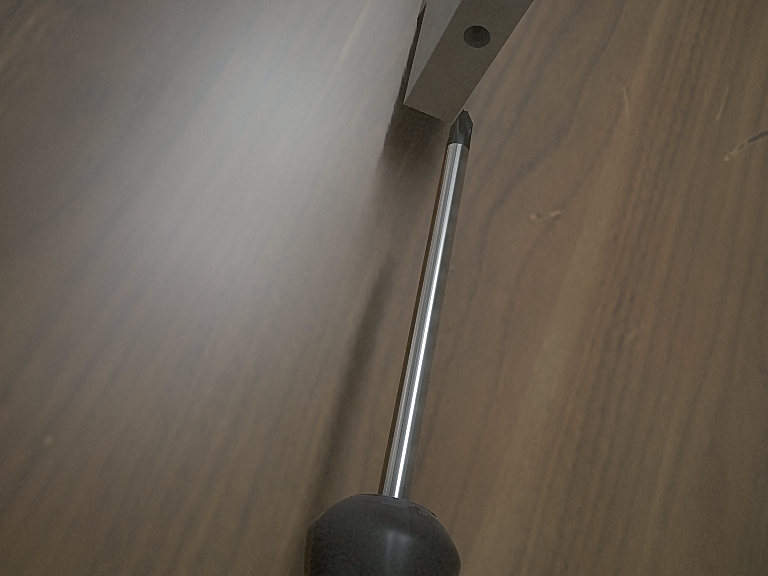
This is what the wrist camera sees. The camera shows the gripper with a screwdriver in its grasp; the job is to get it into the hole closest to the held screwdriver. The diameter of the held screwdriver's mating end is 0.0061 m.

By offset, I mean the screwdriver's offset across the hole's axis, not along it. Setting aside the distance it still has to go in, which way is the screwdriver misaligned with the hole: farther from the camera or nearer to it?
Farther
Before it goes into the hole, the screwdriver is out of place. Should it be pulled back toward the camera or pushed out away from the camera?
Pulled back
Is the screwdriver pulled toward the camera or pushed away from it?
pushed
